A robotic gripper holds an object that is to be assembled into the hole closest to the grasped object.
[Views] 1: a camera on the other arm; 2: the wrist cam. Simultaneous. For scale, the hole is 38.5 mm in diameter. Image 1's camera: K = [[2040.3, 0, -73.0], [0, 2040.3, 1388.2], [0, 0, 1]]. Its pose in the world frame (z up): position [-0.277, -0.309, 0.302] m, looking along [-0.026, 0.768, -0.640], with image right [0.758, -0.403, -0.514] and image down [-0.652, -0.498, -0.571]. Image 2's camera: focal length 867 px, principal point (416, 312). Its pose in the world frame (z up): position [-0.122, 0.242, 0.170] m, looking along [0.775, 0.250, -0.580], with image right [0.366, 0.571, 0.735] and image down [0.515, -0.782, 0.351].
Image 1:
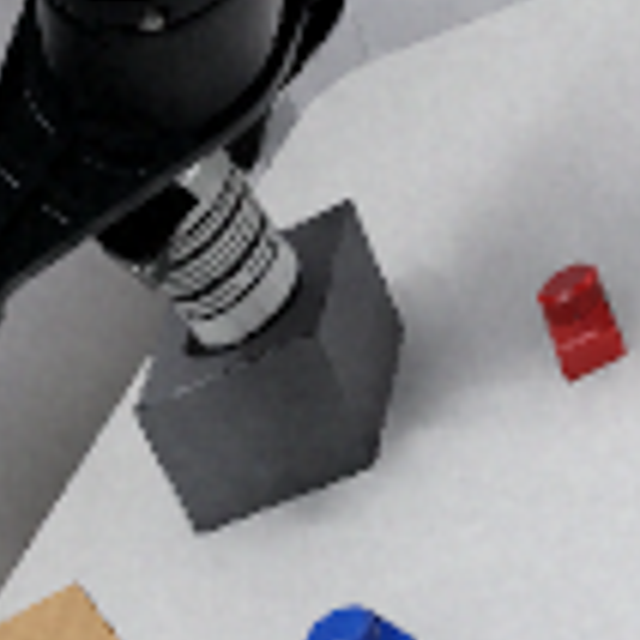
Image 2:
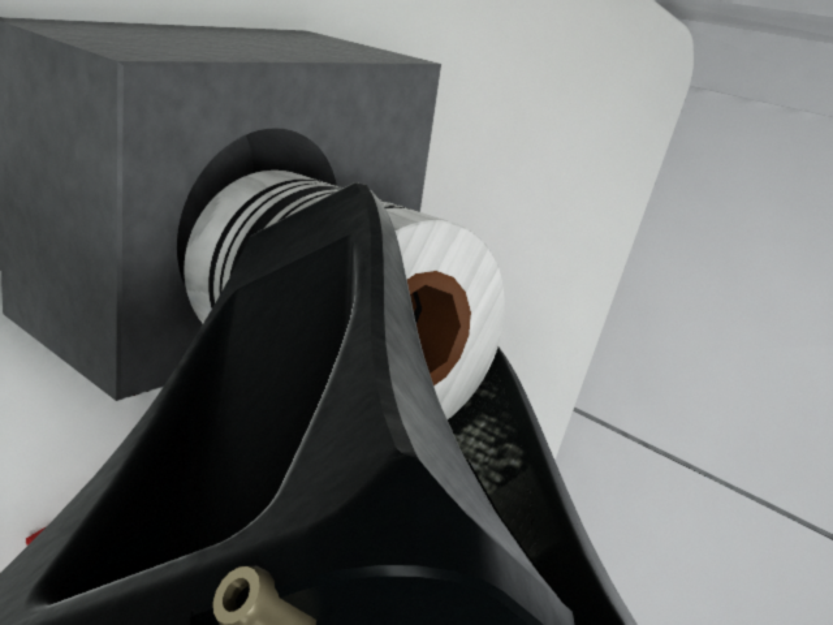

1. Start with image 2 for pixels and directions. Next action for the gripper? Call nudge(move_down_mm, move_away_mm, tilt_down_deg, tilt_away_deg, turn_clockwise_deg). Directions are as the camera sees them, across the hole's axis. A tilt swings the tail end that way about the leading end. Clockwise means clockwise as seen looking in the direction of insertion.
nudge(-5.0, 0.0, 1, 12, 0)
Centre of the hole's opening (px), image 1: (242, 315)
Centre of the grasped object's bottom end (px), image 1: (247, 298)
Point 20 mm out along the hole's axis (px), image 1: (213, 253)
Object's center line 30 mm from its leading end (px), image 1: (191, 218)
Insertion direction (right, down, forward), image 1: [0.51, 0.57, 0.64]
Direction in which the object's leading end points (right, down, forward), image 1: [0.64, 0.40, 0.66]
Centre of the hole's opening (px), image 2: (264, 229)
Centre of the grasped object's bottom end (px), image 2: (269, 260)
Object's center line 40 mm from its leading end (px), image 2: (397, 322)
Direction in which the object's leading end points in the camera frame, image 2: [-0.62, -0.28, 0.74]
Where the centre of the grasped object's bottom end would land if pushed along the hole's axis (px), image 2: (252, 252)
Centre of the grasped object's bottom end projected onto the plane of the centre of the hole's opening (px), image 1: (254, 313)
